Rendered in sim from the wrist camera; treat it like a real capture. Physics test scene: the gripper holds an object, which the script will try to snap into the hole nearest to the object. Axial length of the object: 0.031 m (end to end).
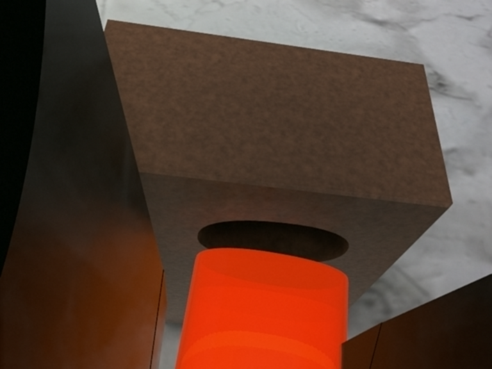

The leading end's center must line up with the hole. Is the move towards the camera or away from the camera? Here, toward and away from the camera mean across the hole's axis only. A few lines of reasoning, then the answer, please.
Leading end at (271, 270), hole at (273, 243)
Gap along the axis ≈ 6.5 mm
Pushed straight in, it lands at (272, 235)
Its miss has a component of 7.6 px towards the camera
Scale that way ≈ 2.48 px/mm
Offset = 7.6 / 2.48 = 3.1 mm
=> Away
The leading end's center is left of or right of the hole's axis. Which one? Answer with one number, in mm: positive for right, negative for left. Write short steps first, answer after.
Leading end at (271, 270), hole at (273, 243)
Gap along the axis ≈ 6.5 mm
Pushed straight in, it lands at (272, 235)
Its miss has a component of 1.0 px left
Scale that way ≈ 5.56 px/mm
Offset = 1.0 / 5.56 = 0.2 mm
=> -0.2
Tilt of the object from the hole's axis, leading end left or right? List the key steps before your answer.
Leading end at (271, 270)
10 mm back along its center line: (265, 328)
If it were straight, that would be at (270, 328)
The difference has a component of 5.0 px left
At about 6.28 px/mm, that's 5.0 / 6.28 = 0.8 mm
Its tail end leans asin(0.8 / 10) = 5° that way, so its leading end points right
=> Right
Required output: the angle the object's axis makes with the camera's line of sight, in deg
67
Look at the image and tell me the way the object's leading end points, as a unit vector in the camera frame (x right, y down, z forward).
[0.13, -0.84, 0.53]
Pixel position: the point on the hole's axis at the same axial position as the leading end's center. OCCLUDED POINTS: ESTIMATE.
(272, 276)
